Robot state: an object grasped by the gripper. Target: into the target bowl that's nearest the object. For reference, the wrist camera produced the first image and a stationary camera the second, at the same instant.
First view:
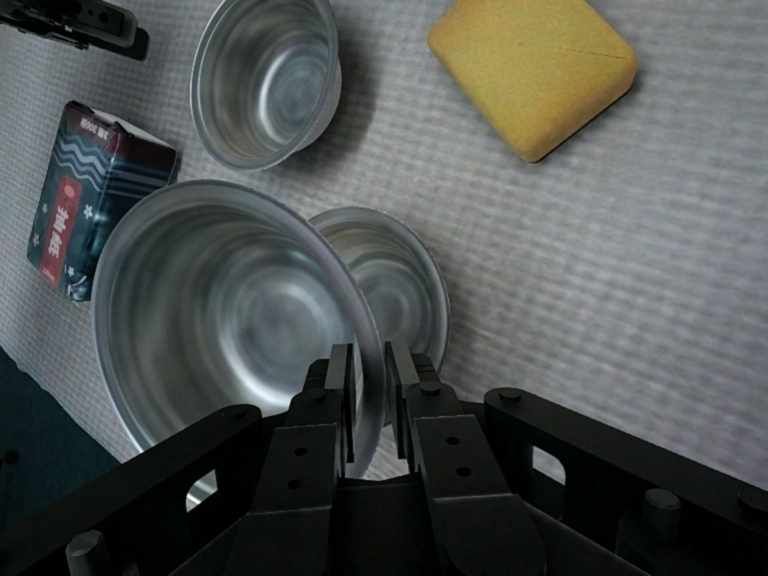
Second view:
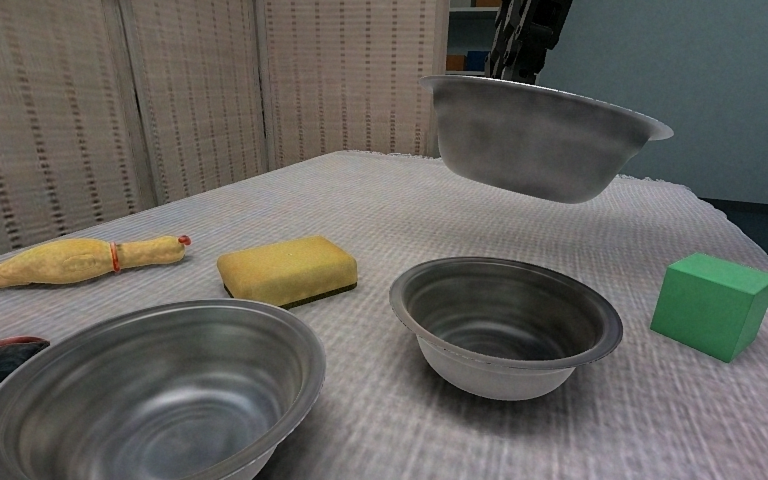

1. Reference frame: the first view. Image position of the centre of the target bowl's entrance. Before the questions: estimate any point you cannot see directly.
[344, 318]
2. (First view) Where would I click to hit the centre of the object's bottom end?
[286, 329]
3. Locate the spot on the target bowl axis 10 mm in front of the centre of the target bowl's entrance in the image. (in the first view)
[335, 318]
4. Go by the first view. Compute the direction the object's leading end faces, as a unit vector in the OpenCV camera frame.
[0.37, -0.20, 0.91]
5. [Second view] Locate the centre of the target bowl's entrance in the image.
[499, 299]
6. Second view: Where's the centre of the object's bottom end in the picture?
[511, 189]
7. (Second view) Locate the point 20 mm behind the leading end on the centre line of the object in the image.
[522, 154]
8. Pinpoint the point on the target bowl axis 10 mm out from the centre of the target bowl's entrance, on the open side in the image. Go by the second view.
[501, 284]
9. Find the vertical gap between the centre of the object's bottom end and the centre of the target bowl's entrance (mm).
65.5
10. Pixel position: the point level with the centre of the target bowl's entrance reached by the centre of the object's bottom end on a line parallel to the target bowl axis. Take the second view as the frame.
[497, 290]
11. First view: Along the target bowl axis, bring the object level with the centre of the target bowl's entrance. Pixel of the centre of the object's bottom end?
[361, 321]
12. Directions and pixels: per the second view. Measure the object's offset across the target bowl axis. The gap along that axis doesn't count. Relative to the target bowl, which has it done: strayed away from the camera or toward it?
away
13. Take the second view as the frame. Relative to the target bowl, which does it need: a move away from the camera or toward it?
toward
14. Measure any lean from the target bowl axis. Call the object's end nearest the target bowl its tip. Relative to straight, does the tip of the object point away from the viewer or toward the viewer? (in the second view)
toward
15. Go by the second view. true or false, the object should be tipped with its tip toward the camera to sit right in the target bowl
false
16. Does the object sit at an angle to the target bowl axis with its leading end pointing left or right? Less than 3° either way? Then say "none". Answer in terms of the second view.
left
